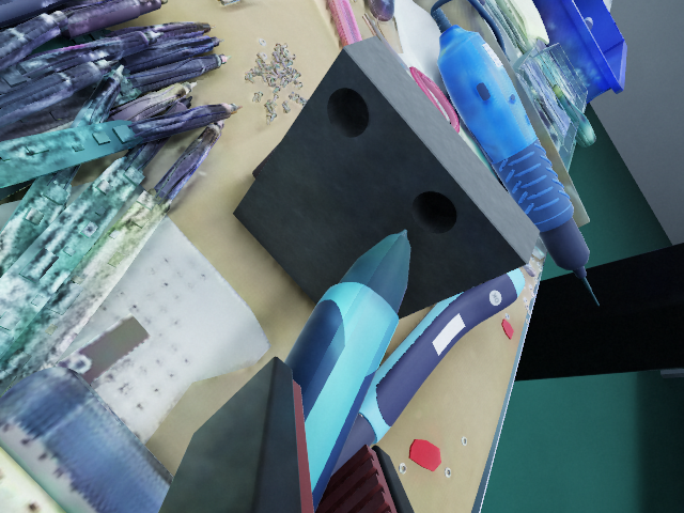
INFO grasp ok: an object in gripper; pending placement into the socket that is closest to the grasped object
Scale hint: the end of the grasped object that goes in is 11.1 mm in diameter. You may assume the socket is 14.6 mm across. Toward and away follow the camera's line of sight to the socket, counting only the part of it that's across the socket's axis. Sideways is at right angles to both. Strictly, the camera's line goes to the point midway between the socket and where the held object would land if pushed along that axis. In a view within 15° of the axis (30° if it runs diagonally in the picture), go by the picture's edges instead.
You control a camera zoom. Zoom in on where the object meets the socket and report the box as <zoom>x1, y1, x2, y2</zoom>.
<zoom>320, 150, 500, 330</zoom>
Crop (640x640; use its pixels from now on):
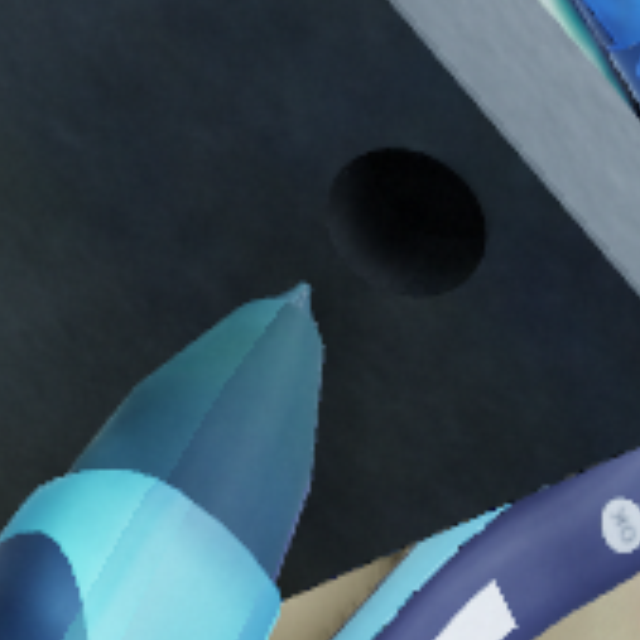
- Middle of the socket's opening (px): (403, 225)
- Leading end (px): (305, 287)
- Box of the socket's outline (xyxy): [326, 148, 486, 297]
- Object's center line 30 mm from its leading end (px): (155, 539)
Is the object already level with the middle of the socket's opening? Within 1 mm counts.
No
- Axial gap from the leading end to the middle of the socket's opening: 7.3 mm
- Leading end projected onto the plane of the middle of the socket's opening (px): (337, 248)
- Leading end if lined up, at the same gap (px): (372, 265)
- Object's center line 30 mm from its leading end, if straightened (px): (138, 489)
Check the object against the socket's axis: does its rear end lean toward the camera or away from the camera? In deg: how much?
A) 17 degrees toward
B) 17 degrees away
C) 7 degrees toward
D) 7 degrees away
D
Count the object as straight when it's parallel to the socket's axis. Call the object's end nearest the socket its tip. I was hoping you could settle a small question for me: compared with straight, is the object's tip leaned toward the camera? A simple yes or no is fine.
Yes
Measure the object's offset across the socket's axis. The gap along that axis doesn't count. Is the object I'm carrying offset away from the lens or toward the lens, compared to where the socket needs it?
It's offset away from the lens.
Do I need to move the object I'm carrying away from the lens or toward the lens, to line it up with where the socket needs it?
I need to move it toward the lens.
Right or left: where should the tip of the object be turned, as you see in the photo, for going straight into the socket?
right
